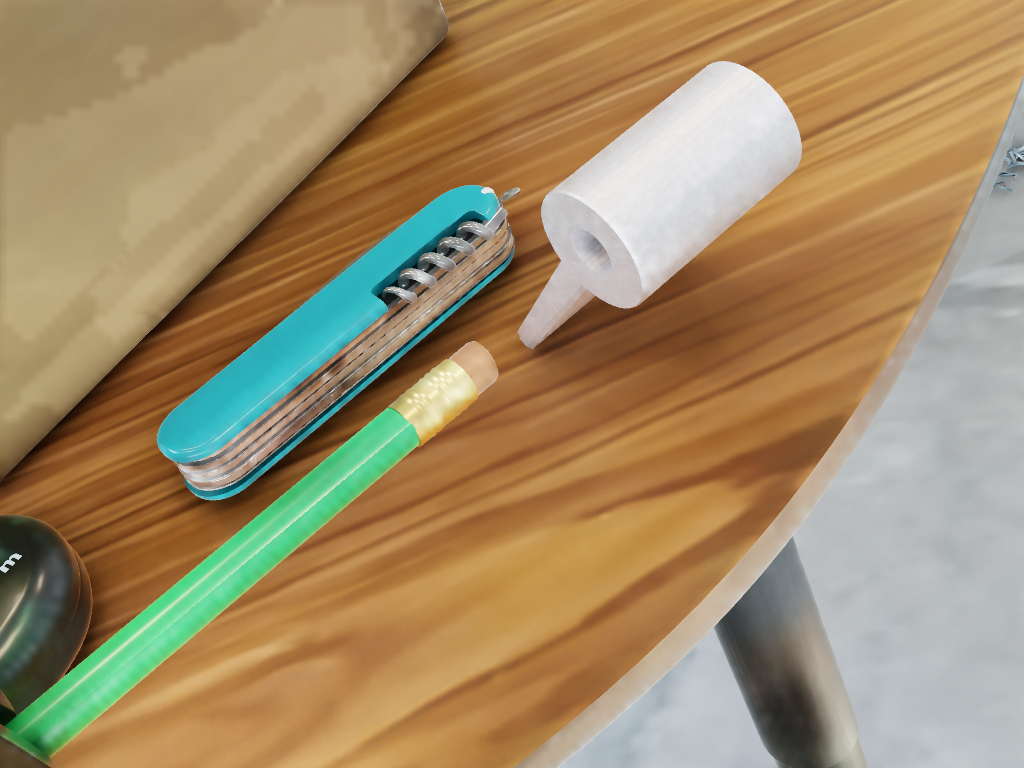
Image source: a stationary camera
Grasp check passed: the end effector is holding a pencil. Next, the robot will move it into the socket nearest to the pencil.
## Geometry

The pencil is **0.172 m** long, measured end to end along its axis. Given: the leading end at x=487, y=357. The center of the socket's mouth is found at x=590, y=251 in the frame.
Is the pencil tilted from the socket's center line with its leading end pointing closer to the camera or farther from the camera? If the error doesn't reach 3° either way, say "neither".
neither
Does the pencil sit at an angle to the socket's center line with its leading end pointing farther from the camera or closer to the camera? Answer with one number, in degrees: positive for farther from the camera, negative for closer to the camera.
-1
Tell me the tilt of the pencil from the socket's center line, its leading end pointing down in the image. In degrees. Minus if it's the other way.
0
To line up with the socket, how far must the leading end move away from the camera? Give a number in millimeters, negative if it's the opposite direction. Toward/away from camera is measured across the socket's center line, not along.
-2.7
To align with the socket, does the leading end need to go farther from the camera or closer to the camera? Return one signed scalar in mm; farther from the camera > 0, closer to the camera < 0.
-2.7
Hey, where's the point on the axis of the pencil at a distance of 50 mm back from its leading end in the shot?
x=262, y=547
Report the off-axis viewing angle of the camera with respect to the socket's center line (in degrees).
65°
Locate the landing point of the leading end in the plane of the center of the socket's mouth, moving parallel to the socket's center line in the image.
x=594, y=266
